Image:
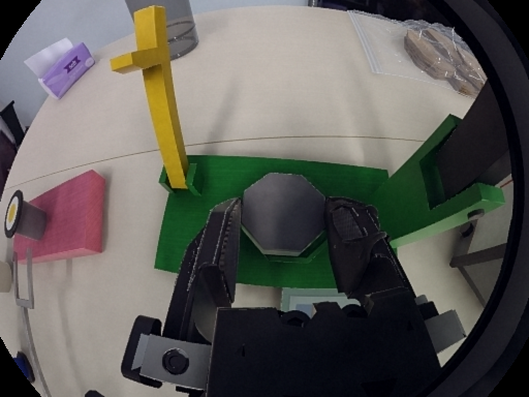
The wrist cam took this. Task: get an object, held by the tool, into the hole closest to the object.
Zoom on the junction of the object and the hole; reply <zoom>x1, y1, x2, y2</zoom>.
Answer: <zoom>190, 120, 370, 300</zoom>
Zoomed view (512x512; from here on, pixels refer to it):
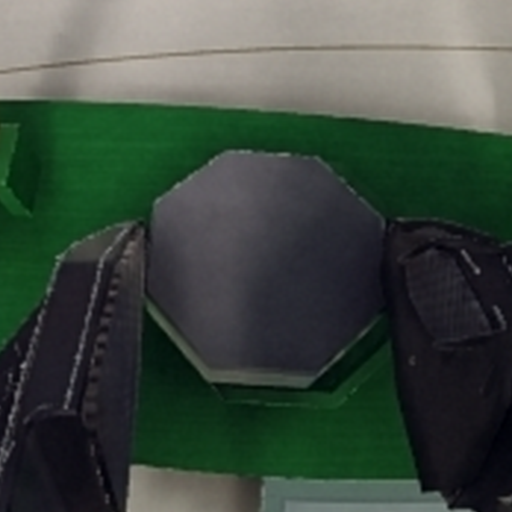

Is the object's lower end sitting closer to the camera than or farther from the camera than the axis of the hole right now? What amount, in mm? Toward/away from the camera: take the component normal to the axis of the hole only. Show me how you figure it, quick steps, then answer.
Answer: Bottom at (263, 276), hole at (288, 274)
Gap along the axis ≈ 4.7 mm
Pushed straight in, it lands at (261, 283)
Its miss has a component of 15.9 px closer to the camera
Scale that way ≈ 4.63 px/mm
Offset = 15.9 / 4.63 = 3.4 mm
Answer: Closer, 3.4 mm

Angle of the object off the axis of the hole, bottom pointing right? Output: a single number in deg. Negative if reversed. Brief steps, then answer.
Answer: Bottom at (263, 276)
10 mm back along its center line: (268, 256)
If it were straight, that would be at (266, 261)
The difference has a component of 0.1 px right
At about 5.46 px/mm, that's 0.1 / 5.46 = 0.0 mm
Its rear end leans asin(0.0 / 10) = 0° that way
Answer: 0
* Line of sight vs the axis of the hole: 17 degrees
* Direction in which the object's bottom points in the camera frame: [-0.01, 0.45, 0.90]
